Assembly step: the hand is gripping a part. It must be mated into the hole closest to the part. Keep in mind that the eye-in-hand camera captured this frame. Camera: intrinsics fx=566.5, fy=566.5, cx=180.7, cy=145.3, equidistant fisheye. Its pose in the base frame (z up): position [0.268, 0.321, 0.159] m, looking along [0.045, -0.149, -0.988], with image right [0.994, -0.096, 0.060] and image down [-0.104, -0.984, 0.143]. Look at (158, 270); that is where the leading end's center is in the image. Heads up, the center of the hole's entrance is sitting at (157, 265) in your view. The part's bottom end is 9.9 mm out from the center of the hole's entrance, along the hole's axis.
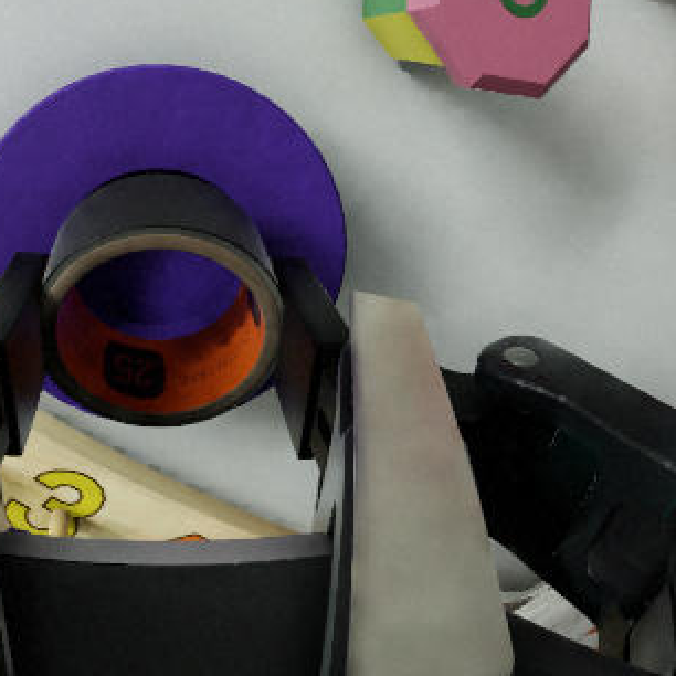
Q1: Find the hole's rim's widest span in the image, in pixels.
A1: 200 px

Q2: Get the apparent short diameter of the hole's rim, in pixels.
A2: 182 px

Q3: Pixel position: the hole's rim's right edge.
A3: (256, 258)

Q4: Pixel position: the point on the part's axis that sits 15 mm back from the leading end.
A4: (158, 308)

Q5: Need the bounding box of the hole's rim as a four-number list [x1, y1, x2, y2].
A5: [56, 169, 256, 351]

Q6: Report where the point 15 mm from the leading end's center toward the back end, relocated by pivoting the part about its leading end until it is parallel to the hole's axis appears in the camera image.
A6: (159, 298)

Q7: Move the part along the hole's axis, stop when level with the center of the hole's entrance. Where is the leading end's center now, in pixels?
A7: (157, 256)

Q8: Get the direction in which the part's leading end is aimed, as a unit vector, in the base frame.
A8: [0.04, 0.14, -0.99]

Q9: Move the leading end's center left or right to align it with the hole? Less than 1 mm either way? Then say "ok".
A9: ok

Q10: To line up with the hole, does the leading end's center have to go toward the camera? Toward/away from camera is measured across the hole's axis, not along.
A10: No

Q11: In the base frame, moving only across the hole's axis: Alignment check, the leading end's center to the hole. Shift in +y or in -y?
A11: -y

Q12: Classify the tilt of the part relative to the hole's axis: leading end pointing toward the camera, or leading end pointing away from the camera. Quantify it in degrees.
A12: Toward, 8°

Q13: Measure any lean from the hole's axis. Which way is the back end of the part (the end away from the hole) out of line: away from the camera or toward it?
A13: Away from the camera

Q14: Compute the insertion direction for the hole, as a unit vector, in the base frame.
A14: [0.00, 0.00, -1.00]
